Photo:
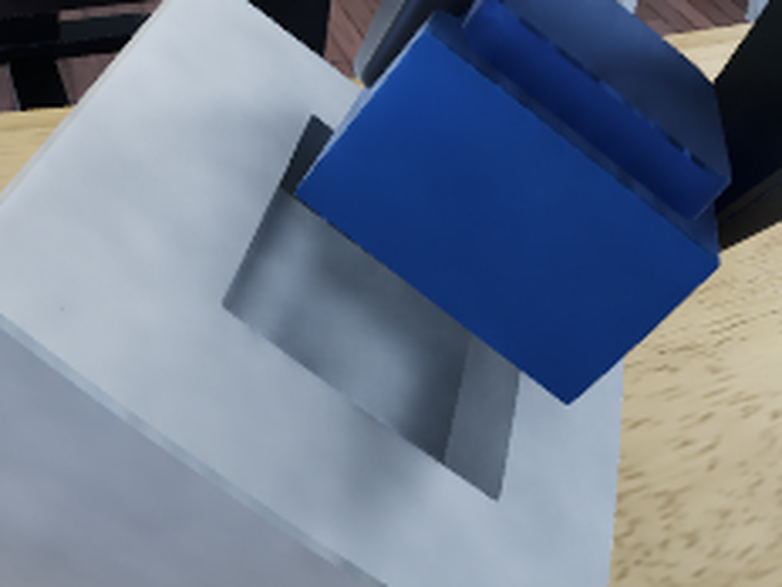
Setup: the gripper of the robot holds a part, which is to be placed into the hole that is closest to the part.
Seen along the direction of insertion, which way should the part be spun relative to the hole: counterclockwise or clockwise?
It should be spun counterclockwise.
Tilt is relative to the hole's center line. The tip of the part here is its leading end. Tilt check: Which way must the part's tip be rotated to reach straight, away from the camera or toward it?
The tip must be rotated 4.0° away from the camera.
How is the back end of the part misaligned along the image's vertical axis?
Tilted up
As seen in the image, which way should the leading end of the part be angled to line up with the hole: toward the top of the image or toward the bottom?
top
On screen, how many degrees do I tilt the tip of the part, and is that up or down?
4.9°, up
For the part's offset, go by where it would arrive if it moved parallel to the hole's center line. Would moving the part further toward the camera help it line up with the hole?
Yes
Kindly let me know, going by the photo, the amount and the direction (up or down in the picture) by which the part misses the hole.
Up, 1.4 mm
